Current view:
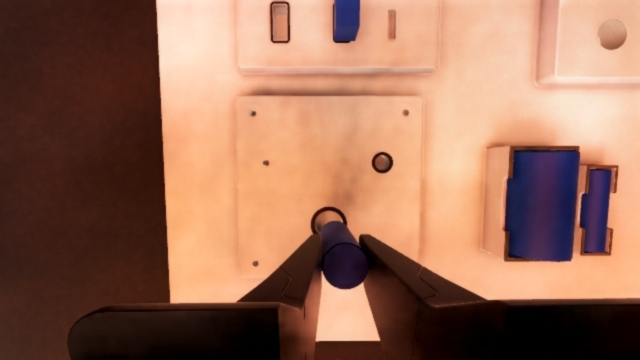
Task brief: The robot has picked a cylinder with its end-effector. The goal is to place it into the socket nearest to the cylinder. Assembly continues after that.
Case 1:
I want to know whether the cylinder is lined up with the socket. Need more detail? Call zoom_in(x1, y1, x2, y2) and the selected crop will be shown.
zoom_in(280, 170, 400, 290)
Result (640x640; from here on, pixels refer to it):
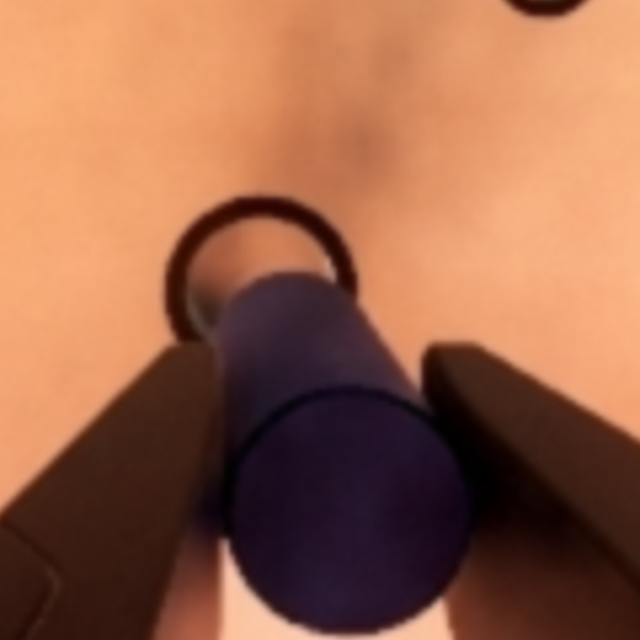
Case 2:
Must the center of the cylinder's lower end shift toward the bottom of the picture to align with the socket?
no
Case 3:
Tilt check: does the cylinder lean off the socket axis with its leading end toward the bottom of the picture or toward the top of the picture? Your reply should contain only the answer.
down
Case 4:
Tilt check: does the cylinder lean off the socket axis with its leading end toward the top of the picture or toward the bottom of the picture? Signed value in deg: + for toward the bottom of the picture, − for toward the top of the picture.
4
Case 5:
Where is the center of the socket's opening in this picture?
[261, 291]
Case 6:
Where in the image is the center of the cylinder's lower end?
[292, 351]
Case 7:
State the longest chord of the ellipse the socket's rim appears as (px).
151
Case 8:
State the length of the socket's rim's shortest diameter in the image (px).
147
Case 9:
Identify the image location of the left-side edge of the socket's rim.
[185, 291]
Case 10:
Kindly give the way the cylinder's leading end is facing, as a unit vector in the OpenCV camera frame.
[-0.02, 0.00, 1.00]
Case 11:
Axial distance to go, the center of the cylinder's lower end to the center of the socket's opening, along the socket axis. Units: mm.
Hard to tell from nearly end-on: roughly 13 to 29 mm. A look from the side would settle it.
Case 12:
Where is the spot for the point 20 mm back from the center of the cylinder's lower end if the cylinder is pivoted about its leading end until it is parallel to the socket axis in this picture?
[308, 419]
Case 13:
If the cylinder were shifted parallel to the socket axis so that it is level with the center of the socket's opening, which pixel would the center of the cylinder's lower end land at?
[281, 305]
